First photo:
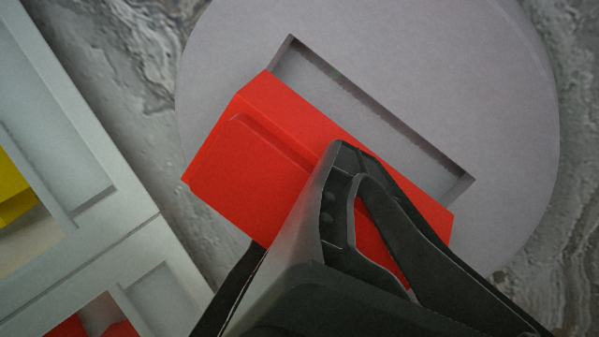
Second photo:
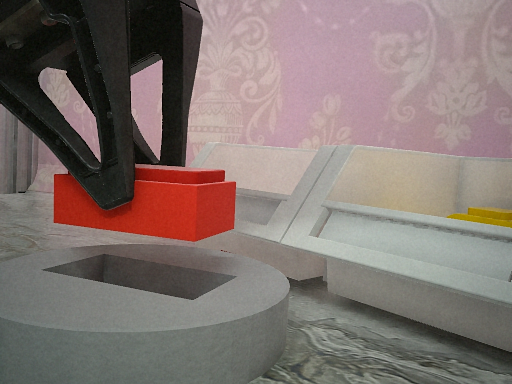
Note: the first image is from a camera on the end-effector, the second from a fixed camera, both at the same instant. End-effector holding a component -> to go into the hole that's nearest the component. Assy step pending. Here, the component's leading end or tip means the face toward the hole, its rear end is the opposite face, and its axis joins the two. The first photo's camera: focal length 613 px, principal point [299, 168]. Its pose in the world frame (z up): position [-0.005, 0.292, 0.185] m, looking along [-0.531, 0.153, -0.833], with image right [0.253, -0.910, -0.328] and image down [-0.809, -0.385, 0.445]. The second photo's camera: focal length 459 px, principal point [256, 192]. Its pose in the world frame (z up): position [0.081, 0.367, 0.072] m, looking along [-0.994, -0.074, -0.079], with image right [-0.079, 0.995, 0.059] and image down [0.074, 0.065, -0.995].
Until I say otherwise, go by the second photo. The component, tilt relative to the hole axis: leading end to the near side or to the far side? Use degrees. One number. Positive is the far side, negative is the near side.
1
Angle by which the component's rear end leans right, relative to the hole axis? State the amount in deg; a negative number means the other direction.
-1
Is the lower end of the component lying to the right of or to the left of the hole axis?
Right
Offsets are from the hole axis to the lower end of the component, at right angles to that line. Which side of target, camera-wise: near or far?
Far.
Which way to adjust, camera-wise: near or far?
Near.
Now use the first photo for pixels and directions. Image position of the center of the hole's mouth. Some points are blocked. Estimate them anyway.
[347, 148]
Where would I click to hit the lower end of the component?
[327, 181]
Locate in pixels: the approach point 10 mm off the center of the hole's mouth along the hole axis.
[338, 163]
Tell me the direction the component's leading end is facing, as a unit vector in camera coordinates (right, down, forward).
[0.31, -0.44, 0.84]
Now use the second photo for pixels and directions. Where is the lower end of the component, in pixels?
[145, 225]
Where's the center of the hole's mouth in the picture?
[141, 273]
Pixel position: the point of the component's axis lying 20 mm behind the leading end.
[146, 176]
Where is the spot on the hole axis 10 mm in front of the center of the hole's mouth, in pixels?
[142, 248]
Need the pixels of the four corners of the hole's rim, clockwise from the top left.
[40, 269], [104, 253], [238, 276], [192, 300]
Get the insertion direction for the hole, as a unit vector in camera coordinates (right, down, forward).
[-0.06, 1.00, 0.08]
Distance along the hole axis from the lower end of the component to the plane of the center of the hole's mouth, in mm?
19 mm
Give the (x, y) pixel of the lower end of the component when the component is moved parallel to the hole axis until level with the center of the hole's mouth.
[143, 272]
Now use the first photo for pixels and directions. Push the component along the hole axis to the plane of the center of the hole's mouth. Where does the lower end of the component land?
[345, 152]
